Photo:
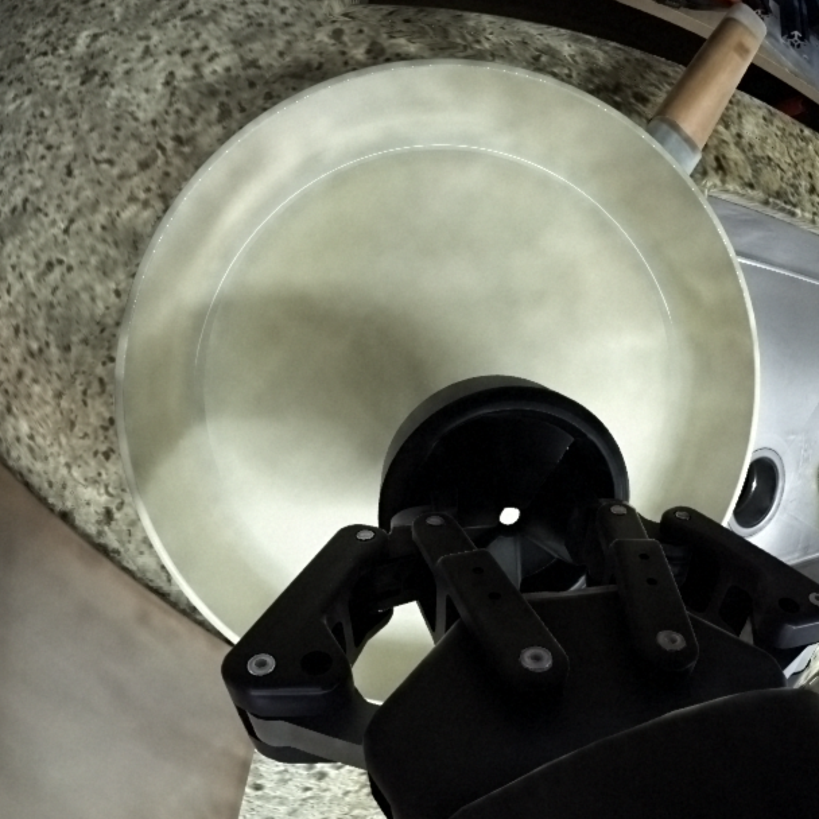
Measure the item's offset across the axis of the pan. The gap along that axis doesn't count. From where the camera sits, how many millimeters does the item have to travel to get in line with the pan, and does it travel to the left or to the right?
0.8 mm, to the right
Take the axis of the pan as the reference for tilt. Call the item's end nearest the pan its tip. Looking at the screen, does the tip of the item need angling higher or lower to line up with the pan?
Lower
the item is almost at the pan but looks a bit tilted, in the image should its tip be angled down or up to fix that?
its tip should be angled down.
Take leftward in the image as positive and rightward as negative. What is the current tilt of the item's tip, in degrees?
-6°
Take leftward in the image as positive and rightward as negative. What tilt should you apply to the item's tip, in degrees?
6°
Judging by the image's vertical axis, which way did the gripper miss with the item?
Down
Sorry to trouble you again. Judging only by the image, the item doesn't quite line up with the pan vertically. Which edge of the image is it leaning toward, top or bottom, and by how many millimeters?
Bottom, 27.2 mm
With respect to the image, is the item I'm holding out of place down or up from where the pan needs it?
down
